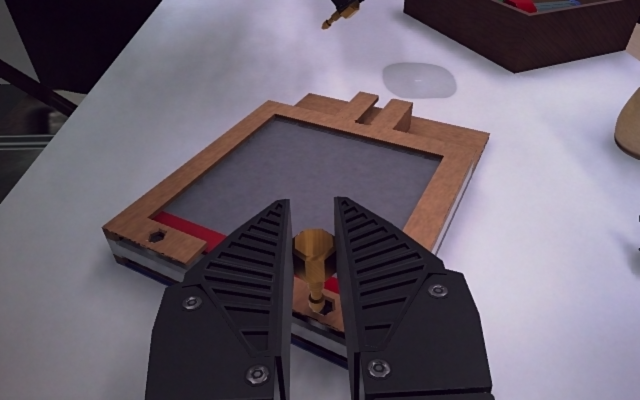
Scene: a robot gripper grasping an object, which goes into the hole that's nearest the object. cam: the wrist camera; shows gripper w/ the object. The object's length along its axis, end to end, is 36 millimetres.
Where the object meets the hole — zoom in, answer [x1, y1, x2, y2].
[260, 220, 380, 340]
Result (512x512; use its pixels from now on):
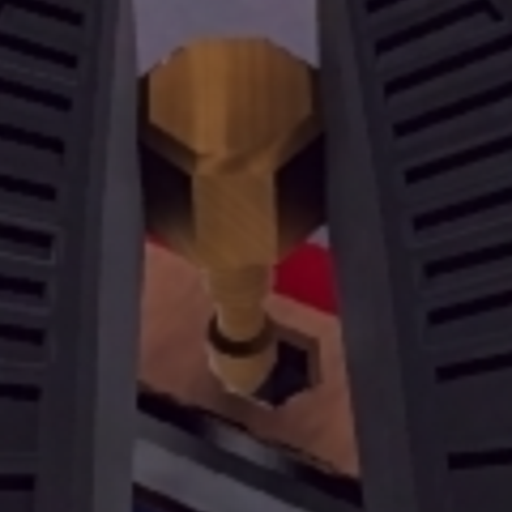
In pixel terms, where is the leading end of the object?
(244, 385)
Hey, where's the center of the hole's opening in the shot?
(272, 363)
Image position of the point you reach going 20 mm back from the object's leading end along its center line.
(236, 235)
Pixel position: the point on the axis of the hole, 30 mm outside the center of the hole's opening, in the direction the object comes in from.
(268, 134)
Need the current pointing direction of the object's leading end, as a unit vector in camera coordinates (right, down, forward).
[0.03, 0.78, 0.63]
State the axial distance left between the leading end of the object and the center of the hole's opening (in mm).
2.2
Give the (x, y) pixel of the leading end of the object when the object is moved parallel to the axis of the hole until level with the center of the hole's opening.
(244, 400)
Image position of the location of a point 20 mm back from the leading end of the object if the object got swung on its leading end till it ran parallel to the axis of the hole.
(239, 236)
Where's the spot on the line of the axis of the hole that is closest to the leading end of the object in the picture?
(271, 348)
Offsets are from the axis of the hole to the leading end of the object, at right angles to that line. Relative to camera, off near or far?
Near
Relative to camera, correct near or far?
Far
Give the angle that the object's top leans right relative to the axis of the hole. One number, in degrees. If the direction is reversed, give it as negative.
-1
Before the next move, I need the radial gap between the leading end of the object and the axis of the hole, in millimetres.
4.8
